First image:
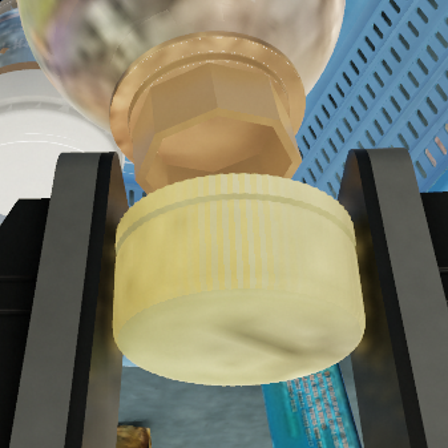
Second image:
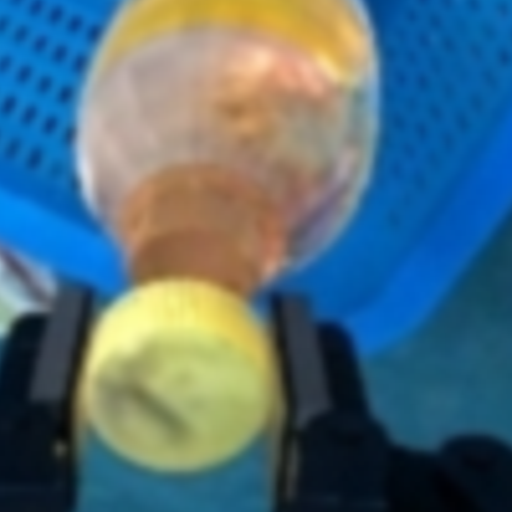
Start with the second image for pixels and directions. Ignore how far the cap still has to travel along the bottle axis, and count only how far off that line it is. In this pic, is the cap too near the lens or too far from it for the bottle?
Too far
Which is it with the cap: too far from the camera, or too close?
Too far from the camera, 4.5 mm.
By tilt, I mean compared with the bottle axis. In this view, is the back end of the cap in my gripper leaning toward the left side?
No
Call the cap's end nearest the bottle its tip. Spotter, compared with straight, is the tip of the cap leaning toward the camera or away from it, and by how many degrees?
Away from the camera, 9°
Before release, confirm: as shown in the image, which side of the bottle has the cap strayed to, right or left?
Right
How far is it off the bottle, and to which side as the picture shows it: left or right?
0.8 mm to the right
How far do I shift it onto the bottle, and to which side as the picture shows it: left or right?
0.8 mm to the left
